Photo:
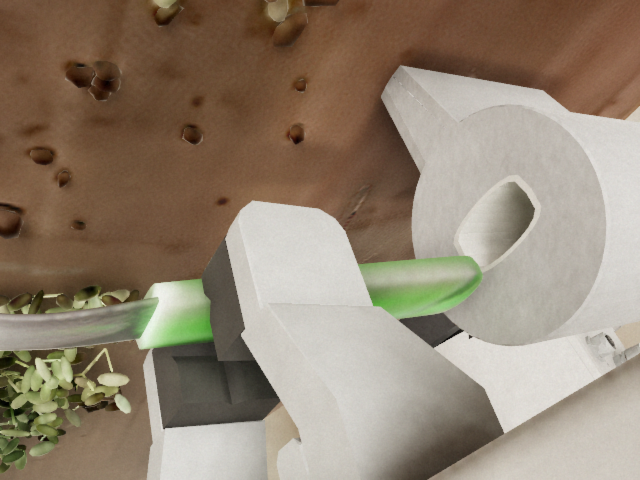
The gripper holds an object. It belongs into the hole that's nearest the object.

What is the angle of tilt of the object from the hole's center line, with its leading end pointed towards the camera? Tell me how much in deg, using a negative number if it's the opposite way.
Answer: 0

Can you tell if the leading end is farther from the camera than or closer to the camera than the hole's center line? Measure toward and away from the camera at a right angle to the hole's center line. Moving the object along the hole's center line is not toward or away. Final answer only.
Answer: farther

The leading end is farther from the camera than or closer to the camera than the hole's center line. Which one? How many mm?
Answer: 5.7 mm farther

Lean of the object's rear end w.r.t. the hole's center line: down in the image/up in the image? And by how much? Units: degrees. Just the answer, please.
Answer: 0 deg

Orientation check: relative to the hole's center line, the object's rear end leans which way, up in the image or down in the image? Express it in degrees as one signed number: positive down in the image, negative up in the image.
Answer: 0
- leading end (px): (469, 282)
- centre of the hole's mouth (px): (494, 226)
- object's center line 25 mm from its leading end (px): (382, 291)
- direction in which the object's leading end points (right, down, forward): [0.81, -0.02, 0.59]
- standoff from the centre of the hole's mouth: 2.7 mm
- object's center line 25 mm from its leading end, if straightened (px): (382, 292)
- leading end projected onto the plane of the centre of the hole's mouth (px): (477, 282)
